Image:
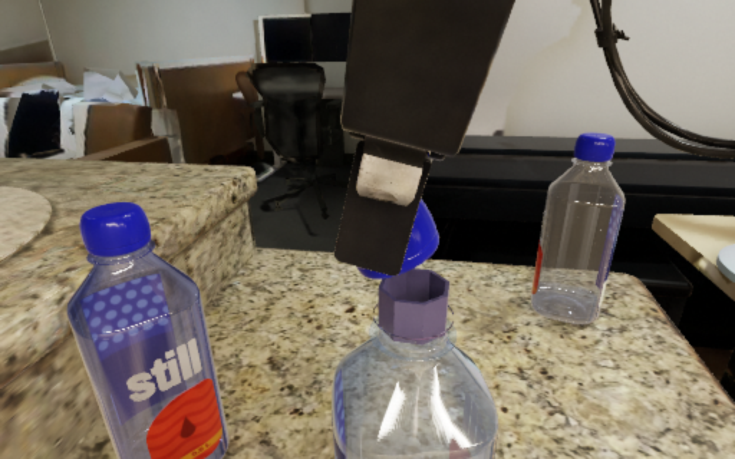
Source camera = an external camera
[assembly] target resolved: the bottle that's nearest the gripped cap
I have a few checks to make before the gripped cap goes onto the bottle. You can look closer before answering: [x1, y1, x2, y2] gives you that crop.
[300, 170, 470, 340]
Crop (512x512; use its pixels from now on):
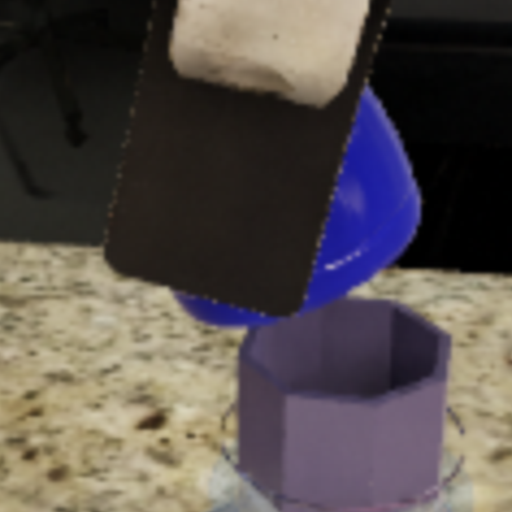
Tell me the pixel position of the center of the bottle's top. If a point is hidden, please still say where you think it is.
[345, 344]
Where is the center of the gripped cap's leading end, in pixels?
[302, 259]
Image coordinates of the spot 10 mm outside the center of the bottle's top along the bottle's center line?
[347, 271]
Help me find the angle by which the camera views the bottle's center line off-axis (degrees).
59.3°
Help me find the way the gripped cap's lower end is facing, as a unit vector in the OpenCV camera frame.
[0.41, 0.86, 0.29]
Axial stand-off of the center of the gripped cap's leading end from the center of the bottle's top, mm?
10.2 mm
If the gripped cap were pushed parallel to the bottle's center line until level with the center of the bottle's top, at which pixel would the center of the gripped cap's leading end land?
[301, 333]
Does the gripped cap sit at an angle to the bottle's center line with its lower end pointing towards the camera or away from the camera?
towards
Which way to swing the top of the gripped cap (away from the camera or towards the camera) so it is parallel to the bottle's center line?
towards
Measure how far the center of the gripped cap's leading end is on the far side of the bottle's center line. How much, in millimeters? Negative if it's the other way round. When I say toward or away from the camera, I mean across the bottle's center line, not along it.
2.2
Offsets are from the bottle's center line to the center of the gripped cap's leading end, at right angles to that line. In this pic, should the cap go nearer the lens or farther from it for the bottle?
Nearer
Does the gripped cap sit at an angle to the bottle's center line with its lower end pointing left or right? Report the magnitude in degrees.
right, 23.7°
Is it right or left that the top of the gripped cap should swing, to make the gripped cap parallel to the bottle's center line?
right
